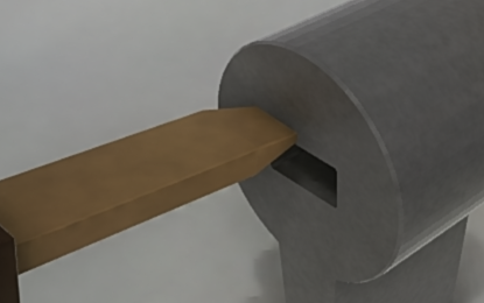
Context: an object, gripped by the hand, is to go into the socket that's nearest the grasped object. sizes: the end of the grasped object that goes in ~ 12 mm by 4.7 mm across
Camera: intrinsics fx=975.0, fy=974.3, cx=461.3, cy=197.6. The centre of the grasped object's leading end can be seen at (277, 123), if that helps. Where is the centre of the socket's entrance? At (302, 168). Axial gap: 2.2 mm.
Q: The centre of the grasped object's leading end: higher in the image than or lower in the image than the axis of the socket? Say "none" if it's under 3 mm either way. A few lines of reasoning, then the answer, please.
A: Leading end at (277, 123), socket at (302, 168)
Gap along the axis ≈ 2.2 mm
Pushed straight in, it lands at (288, 118)
Its miss has a component of 51.1 px up in the image
Scale that way ≈ 6.74 px/mm
Offset = 51.1 / 6.74 = 7.6 mm
Answer: Higher

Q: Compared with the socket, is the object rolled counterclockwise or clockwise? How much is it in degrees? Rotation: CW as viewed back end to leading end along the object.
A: Clockwise, 3°

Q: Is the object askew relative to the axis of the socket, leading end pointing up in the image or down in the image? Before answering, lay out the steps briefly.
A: Leading end at (277, 123)
30 mm back along its center line: (95, 193)
If it were straight, that would be at (97, 214)
The difference has a component of 19.5 px up in the image
At about 8.06 px/mm, that's 19.5 / 8.06 = 2.4 mm
Its back end leans asin(2.4 / 30) = 5° that way, so its leading end points down in the image
Answer: Down

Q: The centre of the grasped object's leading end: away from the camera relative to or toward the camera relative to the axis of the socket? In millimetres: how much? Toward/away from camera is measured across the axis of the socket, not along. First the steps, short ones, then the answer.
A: Leading end at (277, 123), socket at (302, 168)
Gap along the axis ≈ 2.2 mm
Pushed straight in, it lands at (288, 118)
Its miss has a component of 11.8 px toward the camera
Scale that way ≈ 3.66 px/mm
Offset = 11.8 / 3.66 = 3.2 mm
Answer: Toward, 3.2 mm

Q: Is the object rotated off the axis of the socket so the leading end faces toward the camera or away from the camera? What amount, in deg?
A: Away, 5°

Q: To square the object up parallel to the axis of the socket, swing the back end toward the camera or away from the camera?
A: Away
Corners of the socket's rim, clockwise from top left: (268, 128), (337, 169), (337, 209), (270, 167)
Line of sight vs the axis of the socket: 57°
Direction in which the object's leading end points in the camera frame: [0.62, -0.34, 0.70]
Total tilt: 7°
